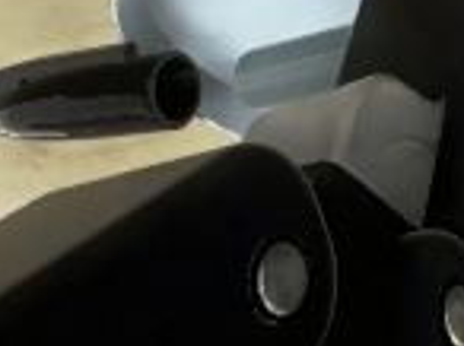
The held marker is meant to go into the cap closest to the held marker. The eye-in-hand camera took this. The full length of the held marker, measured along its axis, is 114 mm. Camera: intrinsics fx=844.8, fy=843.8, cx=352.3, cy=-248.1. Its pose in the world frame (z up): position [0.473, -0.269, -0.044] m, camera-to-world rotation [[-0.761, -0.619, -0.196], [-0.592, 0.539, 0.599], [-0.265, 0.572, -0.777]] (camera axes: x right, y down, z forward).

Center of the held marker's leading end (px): (256, 78)
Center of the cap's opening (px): (176, 89)
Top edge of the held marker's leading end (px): (252, 49)
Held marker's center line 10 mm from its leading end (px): (299, 68)
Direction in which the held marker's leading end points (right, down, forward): [-0.71, 0.38, 0.59]
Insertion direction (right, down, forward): [-0.82, 0.30, 0.48]
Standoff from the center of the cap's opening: 19.7 mm
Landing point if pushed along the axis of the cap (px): (166, 91)
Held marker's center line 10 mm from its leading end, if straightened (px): (306, 71)
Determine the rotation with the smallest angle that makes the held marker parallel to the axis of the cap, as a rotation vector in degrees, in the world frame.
[4, -1, -9]
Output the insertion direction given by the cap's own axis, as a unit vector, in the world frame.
[0.35, 0.94, 0.01]
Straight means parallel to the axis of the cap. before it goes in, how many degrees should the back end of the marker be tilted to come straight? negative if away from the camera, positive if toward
-10°
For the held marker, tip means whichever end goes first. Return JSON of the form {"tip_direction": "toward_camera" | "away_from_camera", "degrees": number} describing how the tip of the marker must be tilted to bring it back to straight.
{"tip_direction": "toward_camera", "degrees": 10}
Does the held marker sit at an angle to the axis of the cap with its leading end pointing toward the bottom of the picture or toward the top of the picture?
Down
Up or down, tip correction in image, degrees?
Up 3°
